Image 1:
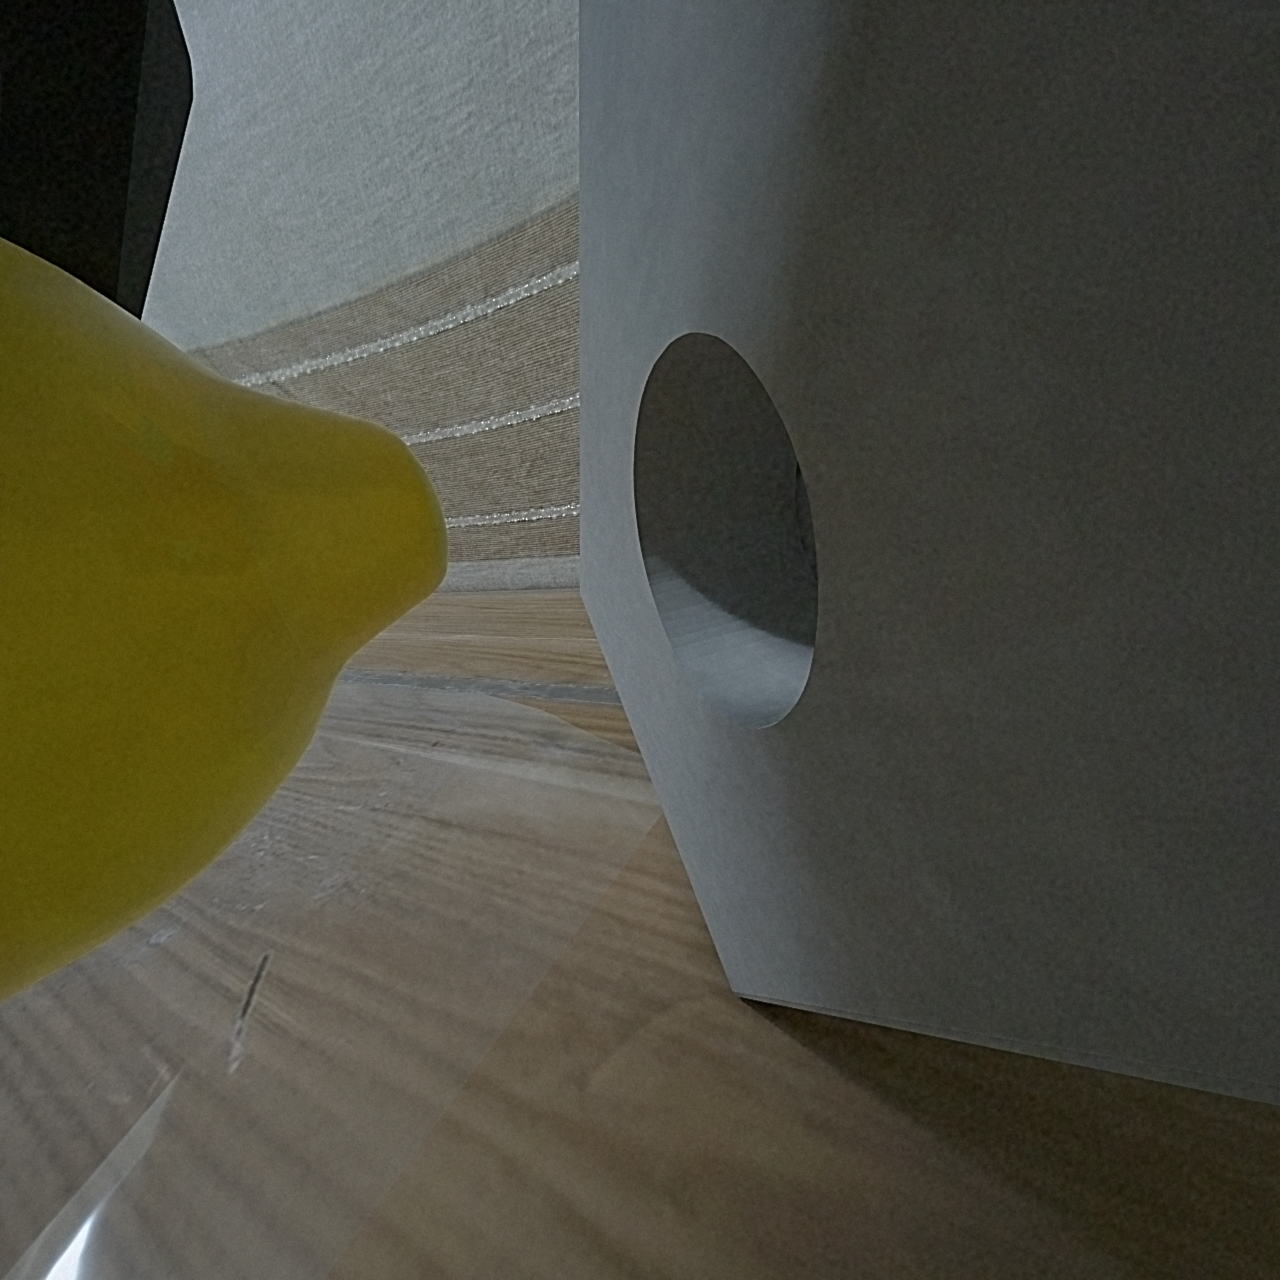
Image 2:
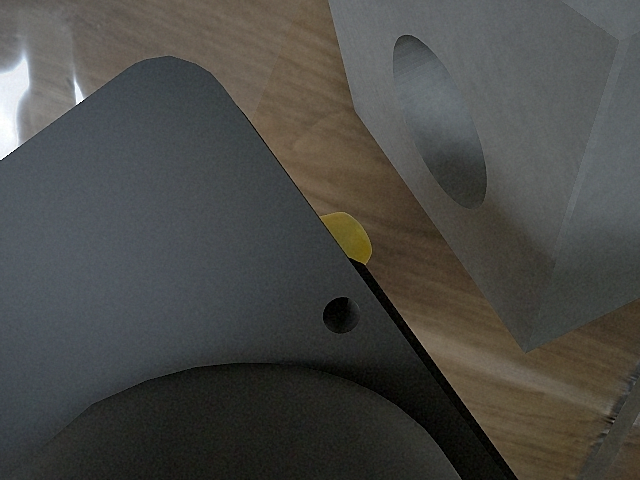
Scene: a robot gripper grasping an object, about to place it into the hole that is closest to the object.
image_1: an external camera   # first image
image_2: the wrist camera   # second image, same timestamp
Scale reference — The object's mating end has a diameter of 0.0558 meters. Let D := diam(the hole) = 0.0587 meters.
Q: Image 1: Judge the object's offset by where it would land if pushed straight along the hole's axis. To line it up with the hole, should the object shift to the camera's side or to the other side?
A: the other side
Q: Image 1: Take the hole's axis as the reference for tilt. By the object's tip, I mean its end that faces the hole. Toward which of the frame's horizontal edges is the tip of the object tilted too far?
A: Toward the top edge
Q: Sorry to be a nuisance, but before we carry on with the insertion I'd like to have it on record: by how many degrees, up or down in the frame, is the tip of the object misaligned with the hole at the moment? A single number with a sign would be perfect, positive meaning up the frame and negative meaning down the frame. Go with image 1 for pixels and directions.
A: +3°
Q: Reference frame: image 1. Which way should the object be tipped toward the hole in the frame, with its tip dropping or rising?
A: dropping
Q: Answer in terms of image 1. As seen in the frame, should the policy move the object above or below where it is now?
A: Below
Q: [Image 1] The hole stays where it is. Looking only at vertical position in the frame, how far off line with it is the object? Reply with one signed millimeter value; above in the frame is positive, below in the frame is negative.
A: +11 mm
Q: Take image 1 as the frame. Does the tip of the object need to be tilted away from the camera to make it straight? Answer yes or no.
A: no
